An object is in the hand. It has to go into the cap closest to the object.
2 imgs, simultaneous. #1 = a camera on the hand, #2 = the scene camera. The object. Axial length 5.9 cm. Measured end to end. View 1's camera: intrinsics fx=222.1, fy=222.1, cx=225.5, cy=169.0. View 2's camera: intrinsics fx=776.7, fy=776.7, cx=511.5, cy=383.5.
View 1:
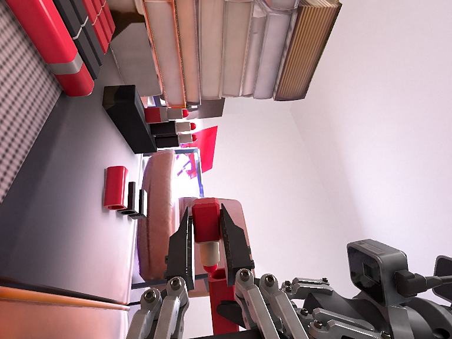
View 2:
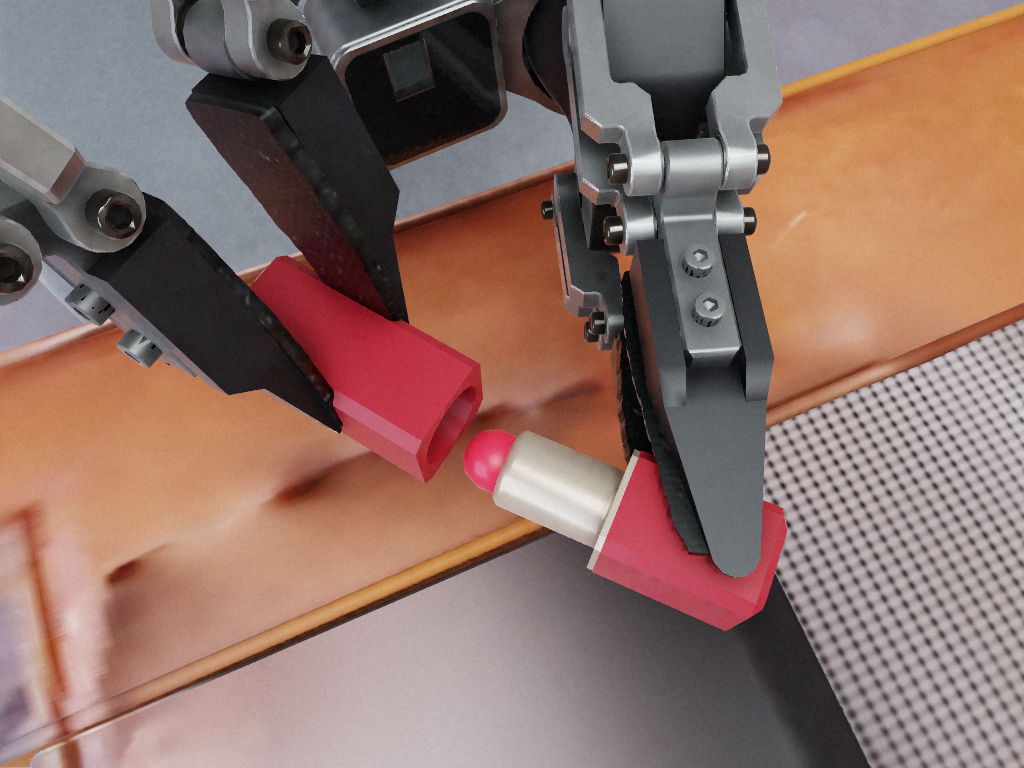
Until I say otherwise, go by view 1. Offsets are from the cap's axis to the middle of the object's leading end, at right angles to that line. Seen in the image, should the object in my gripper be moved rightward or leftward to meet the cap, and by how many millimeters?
Rightward, 7.7 mm

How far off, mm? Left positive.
7.7 mm

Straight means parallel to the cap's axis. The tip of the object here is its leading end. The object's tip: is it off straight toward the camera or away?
Away, by 7°.
